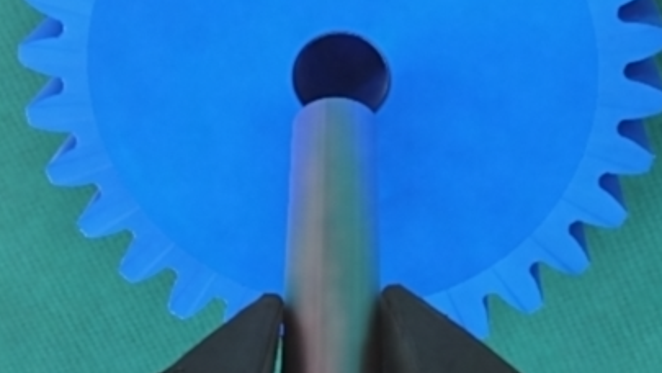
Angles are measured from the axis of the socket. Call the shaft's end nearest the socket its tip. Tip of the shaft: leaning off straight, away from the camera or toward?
Toward

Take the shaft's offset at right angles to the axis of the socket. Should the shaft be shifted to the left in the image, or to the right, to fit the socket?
It should be shifted to the left.

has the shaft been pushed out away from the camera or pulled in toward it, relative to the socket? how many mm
pushed out away from the camera, 2.1 mm

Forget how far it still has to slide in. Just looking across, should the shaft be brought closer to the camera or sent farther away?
closer

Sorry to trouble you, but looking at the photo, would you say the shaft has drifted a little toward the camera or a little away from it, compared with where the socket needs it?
away

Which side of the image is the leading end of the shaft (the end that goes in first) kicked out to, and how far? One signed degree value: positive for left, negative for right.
9°

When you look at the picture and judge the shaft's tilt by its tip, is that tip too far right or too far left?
The tip is too far left.
